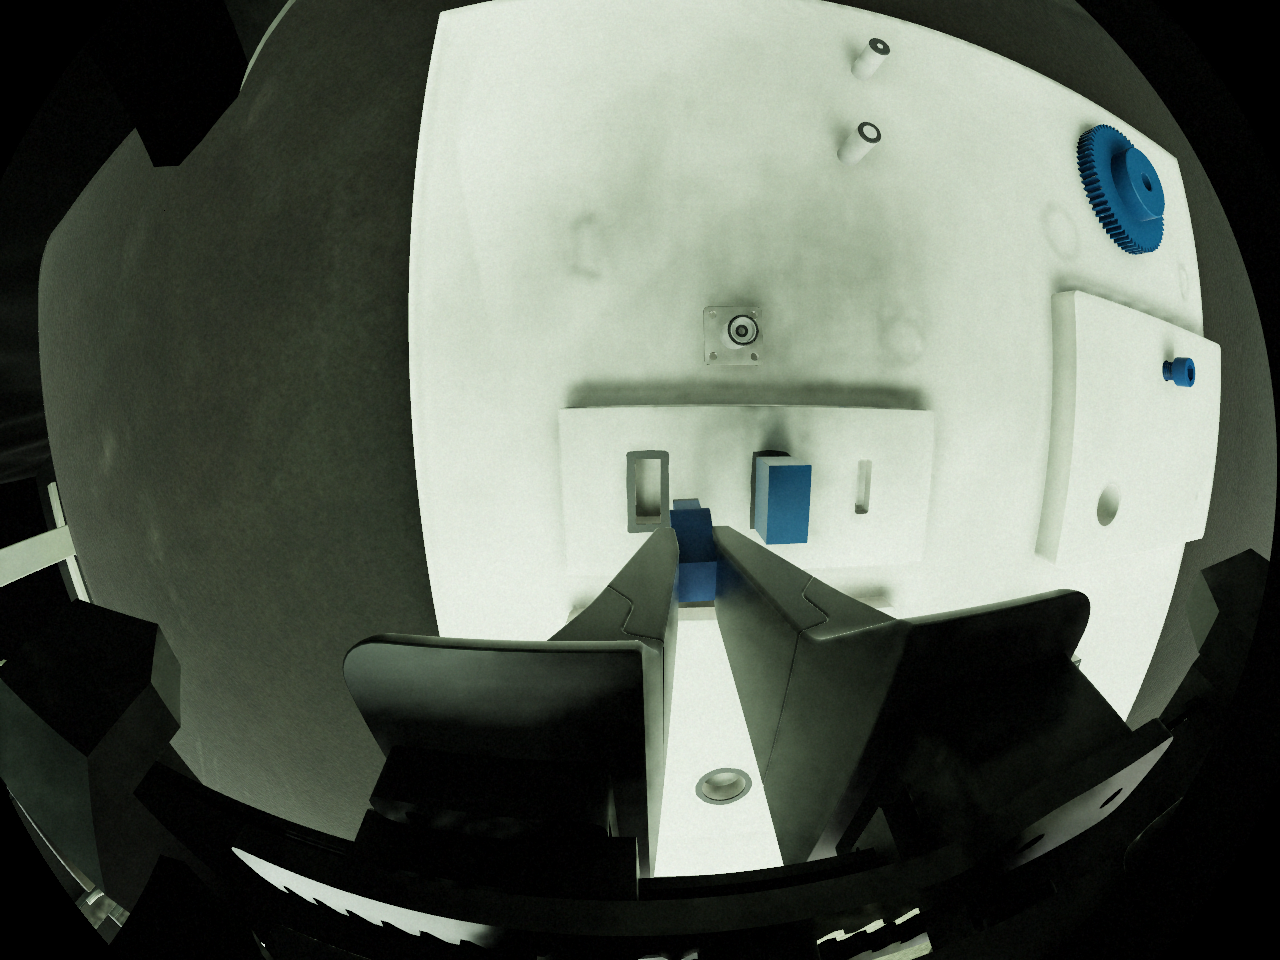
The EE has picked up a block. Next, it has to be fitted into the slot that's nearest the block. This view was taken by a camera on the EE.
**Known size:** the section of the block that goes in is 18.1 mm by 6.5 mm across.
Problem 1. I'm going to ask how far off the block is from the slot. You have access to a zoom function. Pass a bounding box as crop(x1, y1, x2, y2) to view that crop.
crop(600, 440, 780, 620)
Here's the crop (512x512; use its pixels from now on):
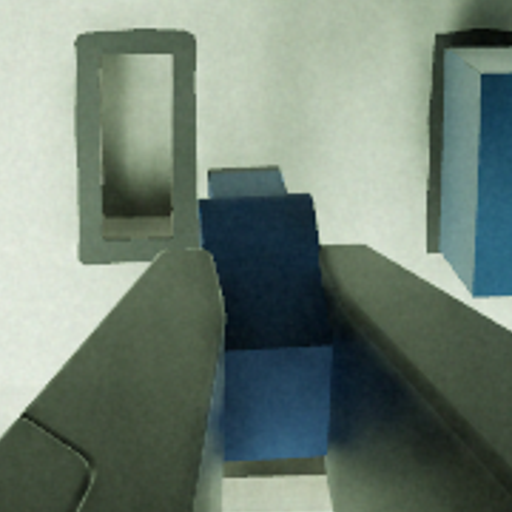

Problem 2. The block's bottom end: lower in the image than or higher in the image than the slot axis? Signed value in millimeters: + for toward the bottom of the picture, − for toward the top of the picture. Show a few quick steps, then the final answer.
Leading end at (244, 259), slot at (136, 148)
Gap along the axis ≈ 14.6 mm
Pushed straight in, it lands at (234, 217)
Its miss has a component of 68.5 px toward the bottom of the picture
Scale that way ≈ 9.62 px/mm
Offset = 68.5 / 9.62 = 7.1 mm
Final answer: 7.1

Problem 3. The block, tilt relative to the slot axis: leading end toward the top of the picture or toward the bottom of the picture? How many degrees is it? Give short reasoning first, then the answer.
Leading end at (244, 259)
20 mm back along its center line: (267, 367)
If it were straight, that would be at (264, 335)
The difference has a component of 32.7 px toward the bottom of the picture
At about 11.93 px/mm, that's 32.7 / 11.93 = 2.7 mm
Its back end leans asin(2.7 / 20) = 8° that way, so its leading end points toward the top of the picture
Final answer: Up, 8°

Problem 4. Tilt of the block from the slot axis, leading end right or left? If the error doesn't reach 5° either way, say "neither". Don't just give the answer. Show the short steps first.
Leading end at (244, 259)
20 mm back along its center line: (267, 367)
If it were straight, that would be at (264, 335)
The difference has a component of 4.5 px right
At about 12.75 px/mm, that's 4.5 / 12.75 = 0.4 mm
Its back end leans asin(0.4 / 20) = 1° that way, so its leading end points left
Final answer: neither

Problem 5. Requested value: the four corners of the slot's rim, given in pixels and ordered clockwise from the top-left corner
(97, 53), (173, 52), (174, 240), (100, 241)

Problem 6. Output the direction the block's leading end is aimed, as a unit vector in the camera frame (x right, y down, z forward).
[0.00, -0.33, 0.95]

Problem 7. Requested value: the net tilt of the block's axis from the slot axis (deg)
8°

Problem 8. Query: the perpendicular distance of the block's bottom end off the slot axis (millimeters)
12.2 mm
